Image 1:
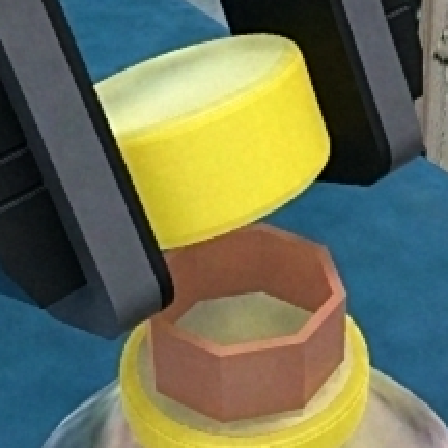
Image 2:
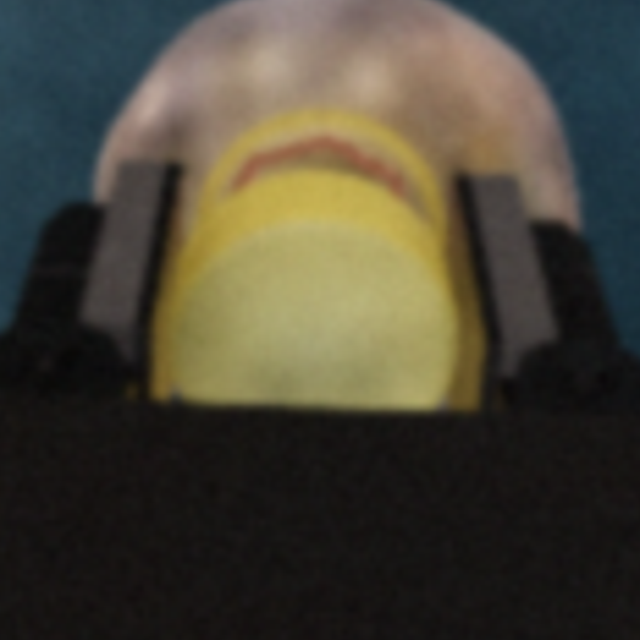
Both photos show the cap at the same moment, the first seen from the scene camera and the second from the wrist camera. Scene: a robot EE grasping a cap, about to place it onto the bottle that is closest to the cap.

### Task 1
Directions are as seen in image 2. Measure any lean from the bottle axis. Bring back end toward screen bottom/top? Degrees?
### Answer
Toward screen top, 21°

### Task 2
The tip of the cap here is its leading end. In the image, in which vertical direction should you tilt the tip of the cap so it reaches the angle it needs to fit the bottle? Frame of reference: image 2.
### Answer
Down

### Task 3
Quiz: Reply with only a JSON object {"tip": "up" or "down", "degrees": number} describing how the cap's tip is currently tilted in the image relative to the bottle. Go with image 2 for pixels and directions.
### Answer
{"tip": "up", "degrees": 21}

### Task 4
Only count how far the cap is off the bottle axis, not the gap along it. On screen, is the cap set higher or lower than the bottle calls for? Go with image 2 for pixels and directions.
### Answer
lower

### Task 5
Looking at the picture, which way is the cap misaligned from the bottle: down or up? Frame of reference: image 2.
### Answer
Down

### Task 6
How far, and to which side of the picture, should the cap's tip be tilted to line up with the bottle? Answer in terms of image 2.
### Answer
5° to the right

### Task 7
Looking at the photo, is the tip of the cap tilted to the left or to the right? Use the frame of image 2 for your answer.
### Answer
To the left.

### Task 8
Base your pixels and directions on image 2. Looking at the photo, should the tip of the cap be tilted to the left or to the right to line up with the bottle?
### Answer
To the right.
